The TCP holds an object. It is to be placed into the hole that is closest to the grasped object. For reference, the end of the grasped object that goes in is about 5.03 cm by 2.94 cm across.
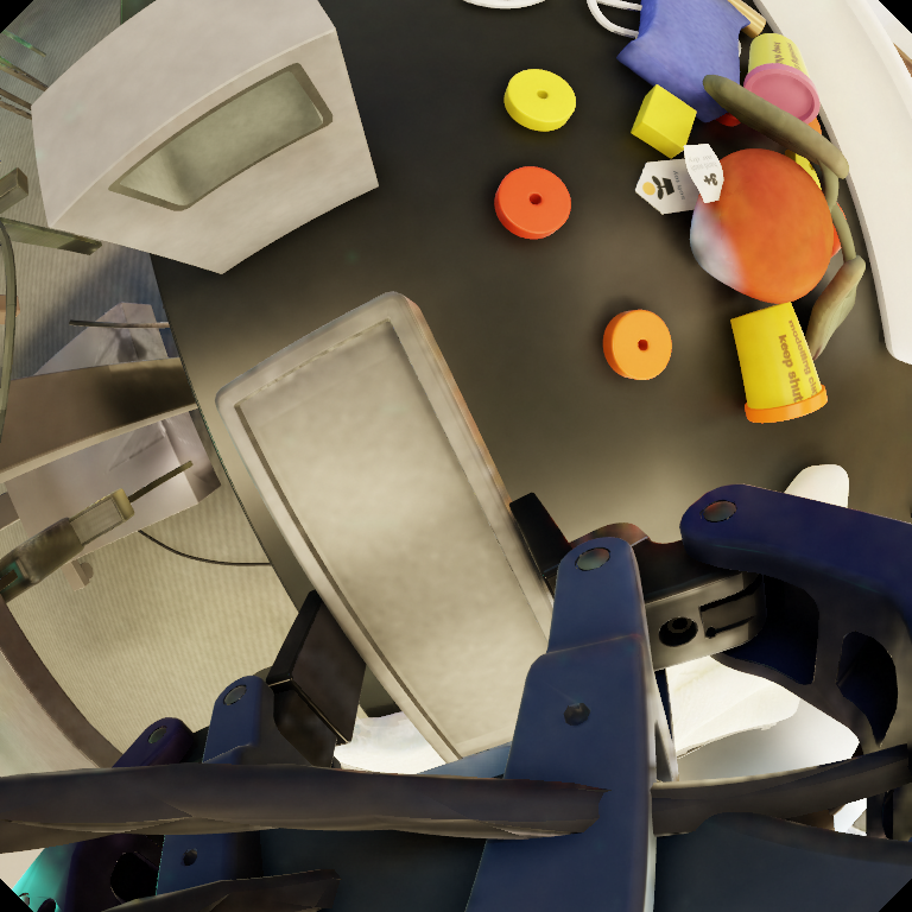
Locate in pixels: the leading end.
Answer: (317, 340)
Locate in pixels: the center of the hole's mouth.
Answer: (226, 145)
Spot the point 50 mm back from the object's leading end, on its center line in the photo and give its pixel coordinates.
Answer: (411, 520)
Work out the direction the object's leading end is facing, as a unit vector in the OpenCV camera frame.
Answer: [-0.43, -0.87, -0.23]
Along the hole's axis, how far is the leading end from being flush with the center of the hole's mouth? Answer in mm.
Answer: 65.8 mm
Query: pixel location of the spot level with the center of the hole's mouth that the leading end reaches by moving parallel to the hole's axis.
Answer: (223, 133)
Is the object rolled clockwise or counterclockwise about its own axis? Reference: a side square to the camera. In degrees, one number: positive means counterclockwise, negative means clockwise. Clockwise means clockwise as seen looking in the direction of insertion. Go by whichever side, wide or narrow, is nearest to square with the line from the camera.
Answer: 13
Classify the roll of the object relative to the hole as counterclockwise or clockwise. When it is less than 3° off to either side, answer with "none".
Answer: none
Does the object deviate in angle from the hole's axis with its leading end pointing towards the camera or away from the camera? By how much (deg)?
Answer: Away, 2°
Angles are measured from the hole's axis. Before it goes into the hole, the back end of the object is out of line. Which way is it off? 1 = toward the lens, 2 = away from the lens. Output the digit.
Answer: 1
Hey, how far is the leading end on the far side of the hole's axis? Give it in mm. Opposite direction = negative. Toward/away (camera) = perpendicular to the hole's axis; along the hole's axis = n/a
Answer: -6.2
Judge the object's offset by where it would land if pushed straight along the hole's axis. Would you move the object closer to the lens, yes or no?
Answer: No
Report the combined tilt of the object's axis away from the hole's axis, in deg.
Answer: 2°
